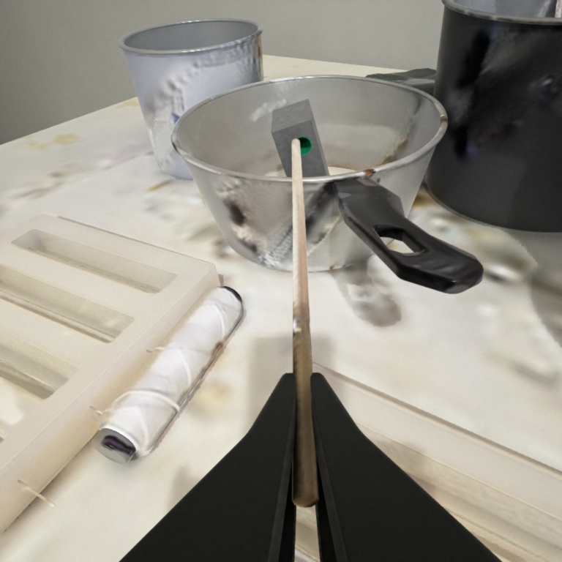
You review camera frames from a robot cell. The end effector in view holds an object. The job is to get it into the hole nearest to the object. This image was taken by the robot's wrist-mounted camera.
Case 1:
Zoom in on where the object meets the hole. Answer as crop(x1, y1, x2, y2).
crop(230, 90, 330, 190)
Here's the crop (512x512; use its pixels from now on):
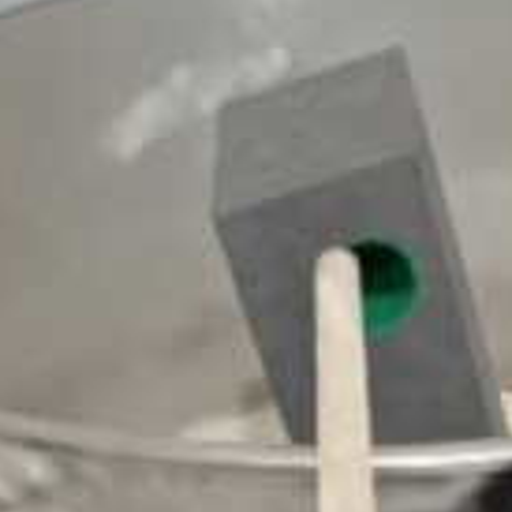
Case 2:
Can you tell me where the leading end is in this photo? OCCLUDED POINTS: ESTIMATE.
(337, 267)
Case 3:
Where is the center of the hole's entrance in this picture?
(372, 283)
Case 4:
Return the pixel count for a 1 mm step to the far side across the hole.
7.7
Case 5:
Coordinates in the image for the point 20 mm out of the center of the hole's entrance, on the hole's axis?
(376, 350)
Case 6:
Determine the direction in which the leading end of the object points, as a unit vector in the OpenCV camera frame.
[0.02, -0.57, 0.82]
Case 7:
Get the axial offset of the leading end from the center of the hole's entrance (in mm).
4.4 mm
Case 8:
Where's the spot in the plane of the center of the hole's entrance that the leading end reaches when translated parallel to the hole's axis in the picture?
(336, 253)
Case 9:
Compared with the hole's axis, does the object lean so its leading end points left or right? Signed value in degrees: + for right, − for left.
0.0
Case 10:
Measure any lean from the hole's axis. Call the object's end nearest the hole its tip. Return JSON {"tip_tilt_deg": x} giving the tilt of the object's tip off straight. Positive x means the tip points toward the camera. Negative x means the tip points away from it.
{"tip_tilt_deg": -4.9}
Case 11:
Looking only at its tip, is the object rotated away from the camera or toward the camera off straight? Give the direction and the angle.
Away from the camera, 4.9°
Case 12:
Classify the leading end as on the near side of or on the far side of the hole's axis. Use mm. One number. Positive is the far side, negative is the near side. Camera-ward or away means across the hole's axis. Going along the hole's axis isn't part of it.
-4.2
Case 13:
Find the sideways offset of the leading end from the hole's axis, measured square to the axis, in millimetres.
5.9 mm
